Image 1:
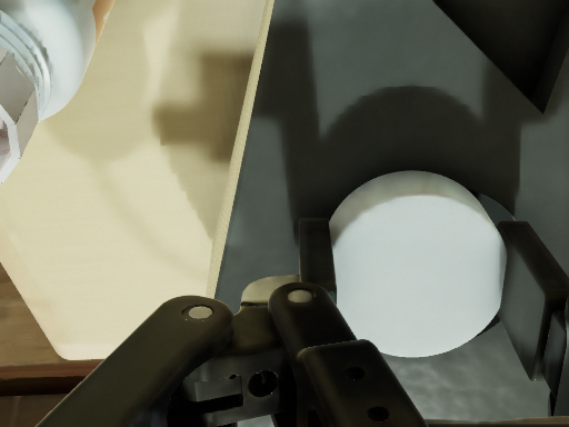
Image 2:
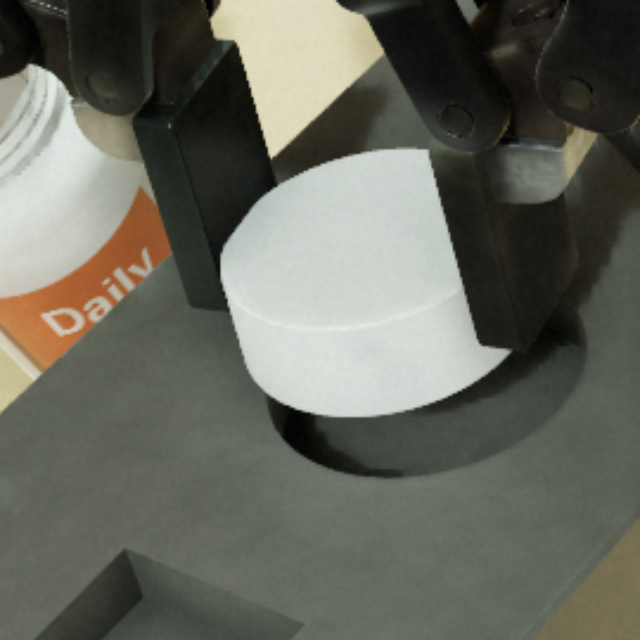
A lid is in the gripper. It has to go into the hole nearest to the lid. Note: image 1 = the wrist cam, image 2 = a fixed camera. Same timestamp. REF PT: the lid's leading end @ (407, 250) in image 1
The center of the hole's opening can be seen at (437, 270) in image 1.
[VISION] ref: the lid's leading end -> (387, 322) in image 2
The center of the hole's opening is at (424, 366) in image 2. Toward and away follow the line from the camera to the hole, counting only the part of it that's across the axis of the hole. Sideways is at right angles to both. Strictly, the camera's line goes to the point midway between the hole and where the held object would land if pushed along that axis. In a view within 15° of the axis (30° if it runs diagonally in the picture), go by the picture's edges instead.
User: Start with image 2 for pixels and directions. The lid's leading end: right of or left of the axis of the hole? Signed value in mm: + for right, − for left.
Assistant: -3.6
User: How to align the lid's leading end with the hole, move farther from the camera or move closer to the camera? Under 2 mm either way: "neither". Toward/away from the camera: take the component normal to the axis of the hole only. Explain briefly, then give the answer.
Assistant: Image 2: leading end at (387, 322), hole at (424, 366)
Image 1: leading end at (407, 250), hole at (437, 270)
Let g be the gap along the axis, d the offset away from image 2's camera, and s the offset to the right in image 2
s ≈ -3.6 mm
In image 2 it looks 7.8 mm out along the axis: 0.77 g + 0.63 d = 7.8
In image 1 it looks -7.5 mm out along the axis: 0.49 g - 0.85 d - 0.16 s = -7.5
Solving: g = 1.6 mm, d = 10.4 mm
=> Closer
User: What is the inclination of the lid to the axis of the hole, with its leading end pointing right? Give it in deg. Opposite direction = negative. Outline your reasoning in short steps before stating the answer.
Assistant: Leading end at (387, 322)
10 mm back along its center line: (373, 270)
If it were straight, that would be at (373, 271)
The difference has a component of 0.5 px right
At about 6.79 px/mm, that's 0.5 / 6.79 = 0.1 mm
Its rear end leans asin(0.1 / 10) = 1° that way, so its leading end points left
=> -1
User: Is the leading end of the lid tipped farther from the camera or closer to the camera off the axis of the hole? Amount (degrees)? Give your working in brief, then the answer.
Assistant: If it were straight, the lid would be seen about 52° from end-on
It's seen about 53° from end-on
Its rear end leans 53 - 52 = 1° farther from the camera, so its leading end points closer to the camera
=> Closer, 1°
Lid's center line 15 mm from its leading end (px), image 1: (415, 276)
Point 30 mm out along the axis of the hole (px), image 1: (462, 332)
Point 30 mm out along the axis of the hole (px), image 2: (381, 207)
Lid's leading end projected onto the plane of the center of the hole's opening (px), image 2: (389, 330)
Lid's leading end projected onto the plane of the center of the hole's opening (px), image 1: (406, 248)
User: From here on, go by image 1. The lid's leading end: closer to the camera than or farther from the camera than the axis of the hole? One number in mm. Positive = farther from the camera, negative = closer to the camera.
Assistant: -9.4
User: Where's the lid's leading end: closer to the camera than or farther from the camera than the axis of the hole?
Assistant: Closer
